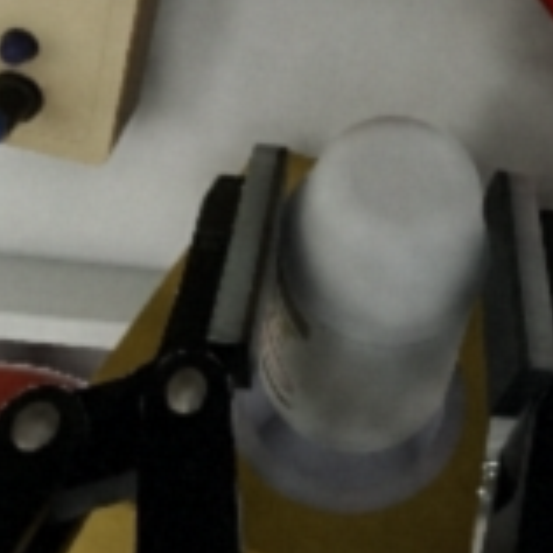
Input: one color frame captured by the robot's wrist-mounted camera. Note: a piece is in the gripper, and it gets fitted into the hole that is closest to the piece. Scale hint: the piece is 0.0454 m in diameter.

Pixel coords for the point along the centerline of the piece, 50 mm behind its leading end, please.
[386, 231]
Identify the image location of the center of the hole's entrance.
[346, 380]
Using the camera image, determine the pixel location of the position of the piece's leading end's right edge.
[452, 361]
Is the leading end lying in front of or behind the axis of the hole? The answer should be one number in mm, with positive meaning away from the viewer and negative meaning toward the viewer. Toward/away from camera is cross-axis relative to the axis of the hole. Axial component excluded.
3.6
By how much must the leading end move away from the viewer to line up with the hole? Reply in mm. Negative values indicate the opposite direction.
-3.6
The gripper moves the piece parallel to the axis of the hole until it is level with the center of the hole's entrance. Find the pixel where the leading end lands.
[352, 367]
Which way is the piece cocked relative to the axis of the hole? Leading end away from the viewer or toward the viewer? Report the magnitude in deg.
Away, 17 degrees
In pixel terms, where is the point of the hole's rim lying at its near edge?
[327, 484]
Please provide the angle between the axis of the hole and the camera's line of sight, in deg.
36 degrees
